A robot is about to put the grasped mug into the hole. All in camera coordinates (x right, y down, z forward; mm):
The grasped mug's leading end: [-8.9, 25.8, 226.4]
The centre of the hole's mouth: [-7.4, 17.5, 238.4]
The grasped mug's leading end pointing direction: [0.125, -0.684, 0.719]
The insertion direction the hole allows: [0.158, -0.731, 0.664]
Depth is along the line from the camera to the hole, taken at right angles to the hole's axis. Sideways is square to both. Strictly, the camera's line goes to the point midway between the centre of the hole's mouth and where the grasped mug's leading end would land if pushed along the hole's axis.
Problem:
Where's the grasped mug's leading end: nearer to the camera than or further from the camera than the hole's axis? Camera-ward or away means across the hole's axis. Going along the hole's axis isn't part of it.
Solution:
Nearer
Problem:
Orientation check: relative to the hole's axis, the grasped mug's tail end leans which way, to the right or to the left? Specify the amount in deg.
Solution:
Right, 1 degree
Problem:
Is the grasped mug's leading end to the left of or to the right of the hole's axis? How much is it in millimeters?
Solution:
Right, 0.3 mm
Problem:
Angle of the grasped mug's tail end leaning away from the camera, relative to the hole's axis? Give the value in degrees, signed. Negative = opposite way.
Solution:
-4
